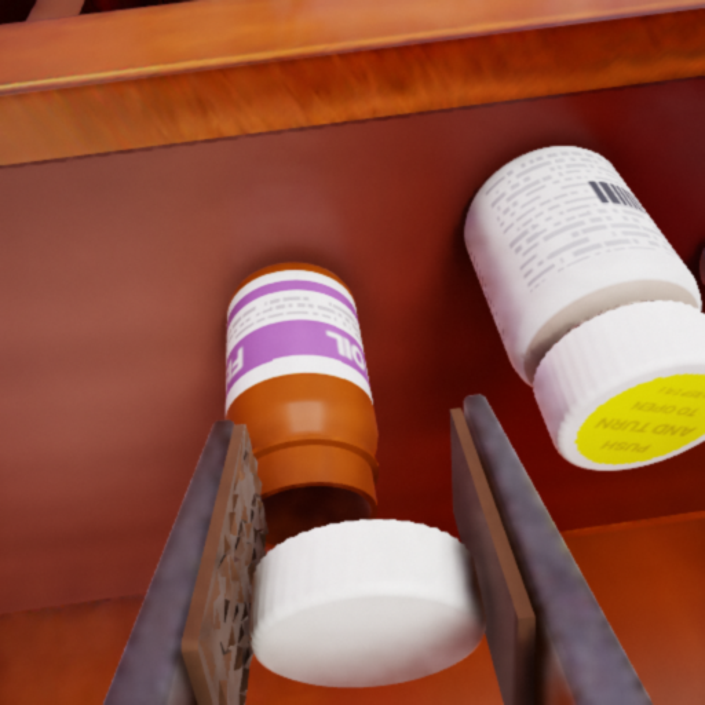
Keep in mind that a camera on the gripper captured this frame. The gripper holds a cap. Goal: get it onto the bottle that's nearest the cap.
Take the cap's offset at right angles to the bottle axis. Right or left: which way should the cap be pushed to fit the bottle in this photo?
It should be pushed to the left.

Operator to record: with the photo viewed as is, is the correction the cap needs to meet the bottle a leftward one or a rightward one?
Leftward

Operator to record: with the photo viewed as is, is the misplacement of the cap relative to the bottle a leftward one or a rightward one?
Rightward

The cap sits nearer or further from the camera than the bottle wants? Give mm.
Nearer, 24.7 mm.

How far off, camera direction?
24.7 mm too close to the camera.

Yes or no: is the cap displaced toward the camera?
Yes

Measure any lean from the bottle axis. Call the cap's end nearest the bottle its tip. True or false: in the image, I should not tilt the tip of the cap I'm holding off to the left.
False

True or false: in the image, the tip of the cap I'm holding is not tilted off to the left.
True

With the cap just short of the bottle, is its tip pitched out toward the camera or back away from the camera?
Back away from the camera

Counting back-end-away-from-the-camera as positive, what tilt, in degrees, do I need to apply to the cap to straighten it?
4.7 degrees

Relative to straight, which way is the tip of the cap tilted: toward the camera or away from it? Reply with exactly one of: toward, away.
away
